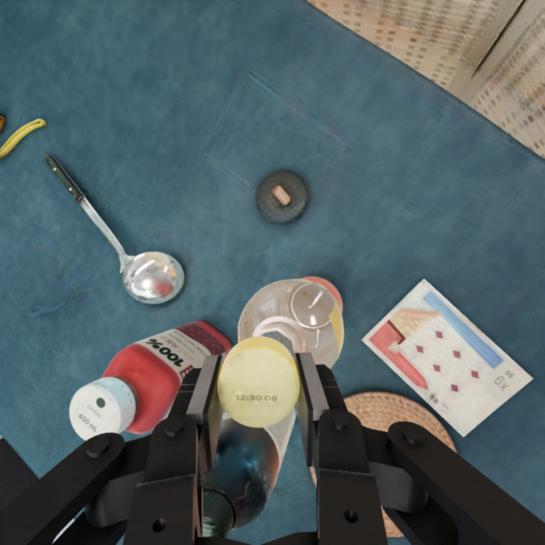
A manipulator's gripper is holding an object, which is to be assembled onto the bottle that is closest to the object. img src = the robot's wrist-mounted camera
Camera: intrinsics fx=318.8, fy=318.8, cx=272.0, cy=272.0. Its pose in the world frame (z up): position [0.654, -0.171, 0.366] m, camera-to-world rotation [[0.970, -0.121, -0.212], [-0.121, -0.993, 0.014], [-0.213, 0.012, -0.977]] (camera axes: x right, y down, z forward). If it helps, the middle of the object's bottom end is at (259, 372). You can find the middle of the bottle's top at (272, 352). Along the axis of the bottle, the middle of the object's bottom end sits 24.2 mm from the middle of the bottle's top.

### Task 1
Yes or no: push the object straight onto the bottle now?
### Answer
No. Tilt the object's rear end 14 degrees left, pivoting on its leading end. Move the object 1.9 mm up in the image. Then push it straight on.

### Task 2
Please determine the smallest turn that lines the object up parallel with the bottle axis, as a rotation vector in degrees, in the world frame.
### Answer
[-3, -14, 0]

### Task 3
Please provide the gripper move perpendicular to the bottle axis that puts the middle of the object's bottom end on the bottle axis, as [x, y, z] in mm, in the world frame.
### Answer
[0.7, 1.8, 0.0]

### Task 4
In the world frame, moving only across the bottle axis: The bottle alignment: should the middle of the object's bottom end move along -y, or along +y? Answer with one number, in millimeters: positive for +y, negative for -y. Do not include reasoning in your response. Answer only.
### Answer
1.8

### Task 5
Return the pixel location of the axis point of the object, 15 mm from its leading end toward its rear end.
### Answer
(258, 386)

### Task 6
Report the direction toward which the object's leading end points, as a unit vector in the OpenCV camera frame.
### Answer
[-0.03, -0.03, 1.00]

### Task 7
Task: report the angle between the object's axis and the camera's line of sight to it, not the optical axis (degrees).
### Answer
19 degrees

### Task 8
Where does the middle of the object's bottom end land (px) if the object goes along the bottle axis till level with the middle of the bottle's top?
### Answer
(271, 356)

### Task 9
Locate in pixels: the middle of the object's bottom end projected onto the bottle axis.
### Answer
(260, 367)
